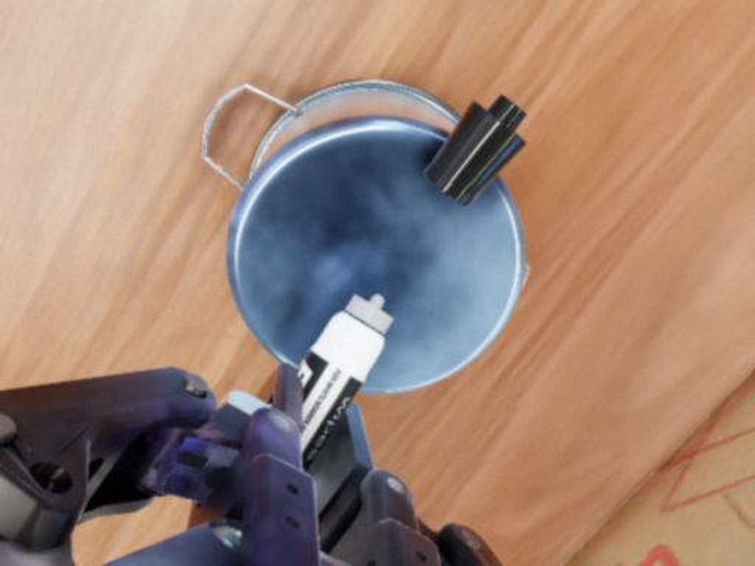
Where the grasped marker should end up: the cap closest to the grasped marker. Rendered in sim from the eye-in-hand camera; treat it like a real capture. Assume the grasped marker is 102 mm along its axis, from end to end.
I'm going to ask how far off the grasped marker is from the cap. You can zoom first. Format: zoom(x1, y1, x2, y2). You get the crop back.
zoom(250, 90, 610, 450)
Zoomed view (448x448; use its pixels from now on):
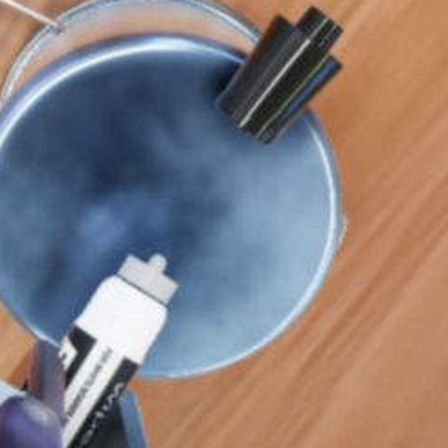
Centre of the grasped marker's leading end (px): (162,256)
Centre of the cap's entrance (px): (243,124)
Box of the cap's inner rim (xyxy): [217, 104, 268, 144]
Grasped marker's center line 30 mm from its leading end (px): (90,370)
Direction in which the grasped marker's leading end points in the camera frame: [0.53, -0.84, 0.07]
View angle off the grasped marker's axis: 86.7°

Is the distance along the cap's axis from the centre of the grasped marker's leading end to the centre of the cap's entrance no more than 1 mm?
No
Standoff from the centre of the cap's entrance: 33.6 mm
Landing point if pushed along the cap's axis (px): (256,139)
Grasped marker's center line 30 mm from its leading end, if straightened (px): (86,350)

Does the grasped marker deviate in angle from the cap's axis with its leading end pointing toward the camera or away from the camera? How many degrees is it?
Away, 21.4°

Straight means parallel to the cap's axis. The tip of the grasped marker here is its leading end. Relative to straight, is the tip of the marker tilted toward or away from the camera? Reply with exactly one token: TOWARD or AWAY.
AWAY

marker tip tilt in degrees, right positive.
-6.5

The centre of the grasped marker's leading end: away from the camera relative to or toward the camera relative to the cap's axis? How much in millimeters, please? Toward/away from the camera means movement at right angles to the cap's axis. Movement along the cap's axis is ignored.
Hard to tell from this view: somewhere between 13.0 mm toward and 0.0 mm. I'd look again from closer, or from another side.

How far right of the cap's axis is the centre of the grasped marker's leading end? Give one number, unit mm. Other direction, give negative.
4.3

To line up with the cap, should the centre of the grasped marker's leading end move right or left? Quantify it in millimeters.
Left, 4.3 mm
